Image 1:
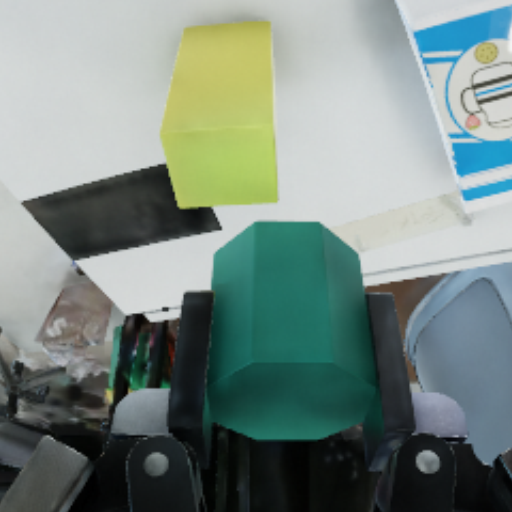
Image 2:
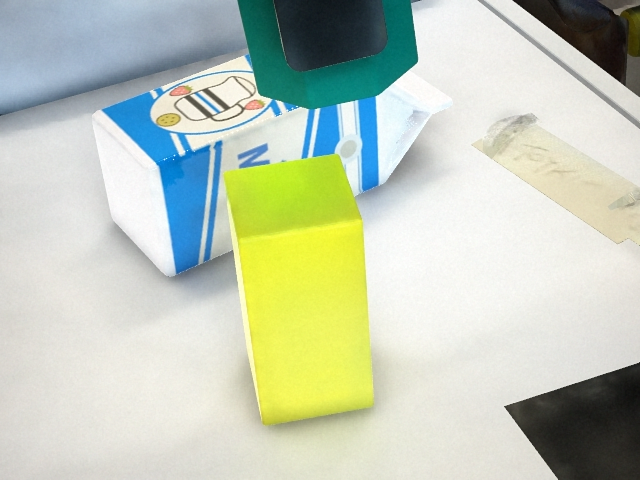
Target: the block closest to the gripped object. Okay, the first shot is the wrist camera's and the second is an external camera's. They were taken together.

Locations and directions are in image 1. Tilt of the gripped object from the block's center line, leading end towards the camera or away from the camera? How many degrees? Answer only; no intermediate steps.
away, 5°
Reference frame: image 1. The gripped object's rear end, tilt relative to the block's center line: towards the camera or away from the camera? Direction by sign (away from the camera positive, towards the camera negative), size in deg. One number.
-5
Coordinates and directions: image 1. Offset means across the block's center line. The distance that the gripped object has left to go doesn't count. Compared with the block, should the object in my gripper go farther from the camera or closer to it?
It should go closer to the camera.
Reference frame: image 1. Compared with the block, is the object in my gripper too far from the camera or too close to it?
It's too far from the camera.
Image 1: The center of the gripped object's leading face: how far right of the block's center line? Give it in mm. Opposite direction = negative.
18
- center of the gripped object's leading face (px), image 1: (286, 272)
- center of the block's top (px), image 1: (221, 170)
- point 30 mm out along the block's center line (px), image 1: (215, 258)
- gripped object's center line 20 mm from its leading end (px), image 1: (288, 335)
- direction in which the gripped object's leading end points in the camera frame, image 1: [0.01, -0.78, 0.62]
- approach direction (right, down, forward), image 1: [0.01, -0.84, 0.55]
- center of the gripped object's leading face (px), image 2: (334, 63)
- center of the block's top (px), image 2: (290, 194)
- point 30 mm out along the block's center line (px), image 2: (279, 84)
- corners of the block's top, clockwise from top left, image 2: (221, 169), (339, 151), (364, 220), (236, 241)
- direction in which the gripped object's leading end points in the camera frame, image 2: [0.16, 0.78, 0.61]
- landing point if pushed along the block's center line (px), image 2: (340, 147)
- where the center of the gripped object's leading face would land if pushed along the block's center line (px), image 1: (284, 206)
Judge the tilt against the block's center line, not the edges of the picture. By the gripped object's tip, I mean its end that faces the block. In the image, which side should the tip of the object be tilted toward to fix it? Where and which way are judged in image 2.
Left
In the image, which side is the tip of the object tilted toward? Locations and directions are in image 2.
Right
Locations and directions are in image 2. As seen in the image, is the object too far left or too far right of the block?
Too far right
